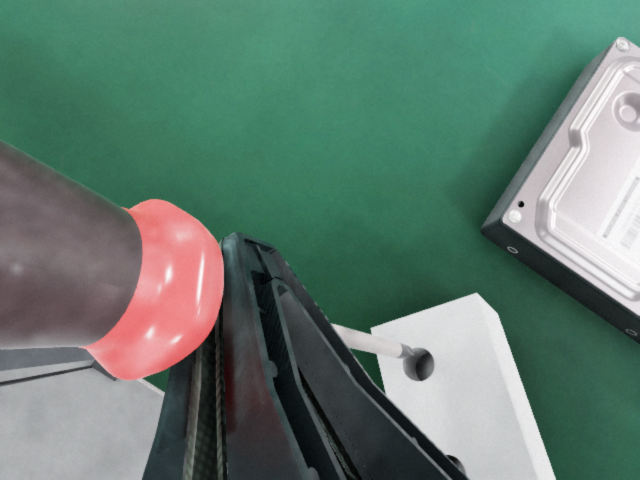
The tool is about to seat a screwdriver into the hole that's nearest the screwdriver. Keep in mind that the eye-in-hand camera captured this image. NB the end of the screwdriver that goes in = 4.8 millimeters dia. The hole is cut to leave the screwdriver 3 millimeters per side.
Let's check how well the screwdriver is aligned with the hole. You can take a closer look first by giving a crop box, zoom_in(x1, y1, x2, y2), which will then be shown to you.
zoom_in(350, 310, 450, 410)
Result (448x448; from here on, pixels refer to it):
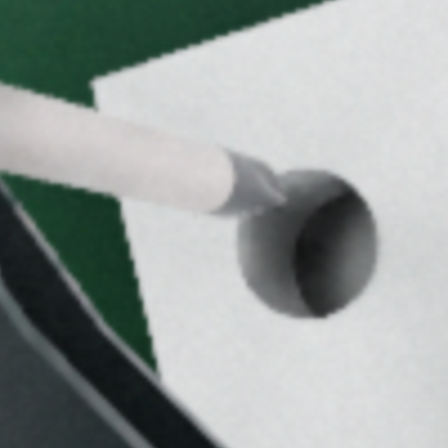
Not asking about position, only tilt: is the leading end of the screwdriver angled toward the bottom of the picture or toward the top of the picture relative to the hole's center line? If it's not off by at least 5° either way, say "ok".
ok
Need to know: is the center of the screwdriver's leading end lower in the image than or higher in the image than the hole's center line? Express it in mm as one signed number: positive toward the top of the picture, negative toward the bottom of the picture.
+2.3
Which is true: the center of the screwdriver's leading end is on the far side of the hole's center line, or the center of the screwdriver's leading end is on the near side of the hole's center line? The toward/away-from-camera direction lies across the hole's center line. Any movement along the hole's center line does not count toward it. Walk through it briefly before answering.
Leading end at (277, 197), hole at (305, 242)
Gap along the axis ≈ 1.8 mm
Pushed straight in, it lands at (285, 200)
Its miss has a component of 33.8 px to the far side
Scale that way ≈ 13.33 px/mm
Offset = 33.8 / 13.33 = 2.5 mm
Answer: Far side
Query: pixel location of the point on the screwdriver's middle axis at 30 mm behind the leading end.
(98, 147)
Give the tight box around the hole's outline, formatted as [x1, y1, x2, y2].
[235, 168, 378, 319]
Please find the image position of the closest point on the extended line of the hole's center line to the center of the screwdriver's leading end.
(298, 239)
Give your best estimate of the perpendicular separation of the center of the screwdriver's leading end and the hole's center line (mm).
3.4 mm
